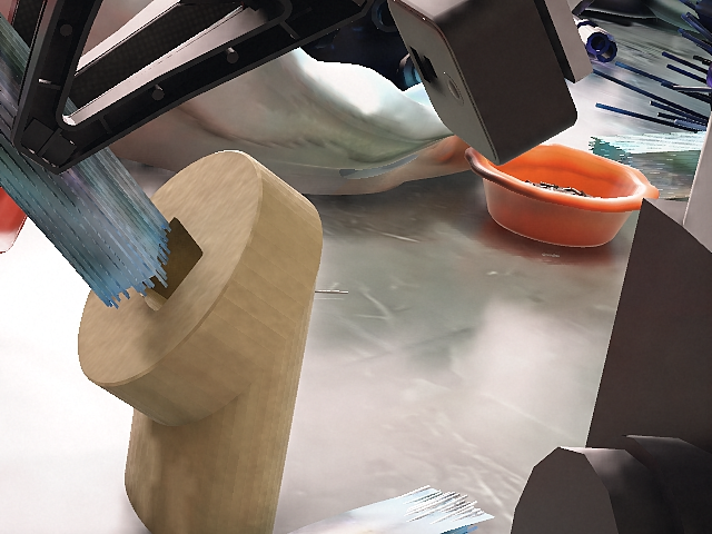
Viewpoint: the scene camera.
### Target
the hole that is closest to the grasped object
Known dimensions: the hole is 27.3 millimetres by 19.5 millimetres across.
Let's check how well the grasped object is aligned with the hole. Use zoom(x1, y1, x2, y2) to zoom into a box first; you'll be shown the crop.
zoom(0, 60, 380, 440)
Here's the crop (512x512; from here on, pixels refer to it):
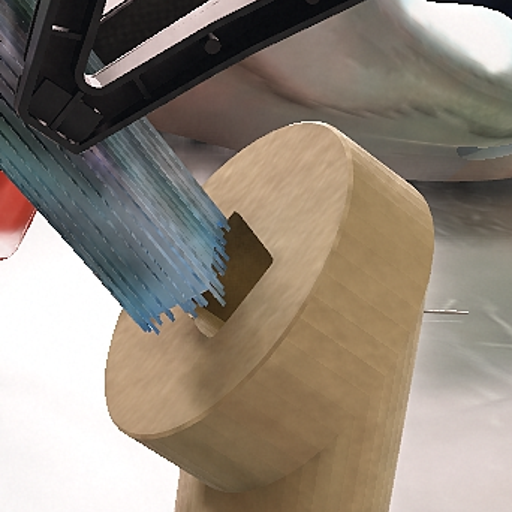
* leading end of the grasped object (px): (192, 285)
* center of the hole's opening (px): (222, 274)
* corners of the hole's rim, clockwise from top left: (235, 208), (275, 260), (208, 344), (171, 288)
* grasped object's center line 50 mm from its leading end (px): (25, 84)
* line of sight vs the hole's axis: 65°
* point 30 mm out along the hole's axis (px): (95, 187)
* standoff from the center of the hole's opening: 3.4 mm
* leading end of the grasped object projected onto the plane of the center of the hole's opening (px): (206, 294)
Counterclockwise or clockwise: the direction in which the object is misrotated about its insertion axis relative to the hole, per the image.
clockwise
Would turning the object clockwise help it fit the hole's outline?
No.
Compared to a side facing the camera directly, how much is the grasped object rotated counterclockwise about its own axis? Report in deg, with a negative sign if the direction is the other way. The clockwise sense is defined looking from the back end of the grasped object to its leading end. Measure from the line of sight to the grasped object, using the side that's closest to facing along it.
-26
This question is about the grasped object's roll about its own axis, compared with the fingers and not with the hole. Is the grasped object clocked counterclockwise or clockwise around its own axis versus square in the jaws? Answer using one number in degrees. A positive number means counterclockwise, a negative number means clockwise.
-22
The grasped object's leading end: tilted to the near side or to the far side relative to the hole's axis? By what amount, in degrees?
far side, 2°
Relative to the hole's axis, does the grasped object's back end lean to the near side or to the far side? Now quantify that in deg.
near side, 2°
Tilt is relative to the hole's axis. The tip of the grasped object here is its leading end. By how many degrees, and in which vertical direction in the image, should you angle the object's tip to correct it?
15° up
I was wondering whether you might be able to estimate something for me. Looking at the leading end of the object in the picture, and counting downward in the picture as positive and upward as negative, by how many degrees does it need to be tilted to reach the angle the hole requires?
-15°
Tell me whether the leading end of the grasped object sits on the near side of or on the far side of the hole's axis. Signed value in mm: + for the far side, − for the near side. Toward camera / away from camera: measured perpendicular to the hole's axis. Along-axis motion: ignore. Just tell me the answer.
0.6
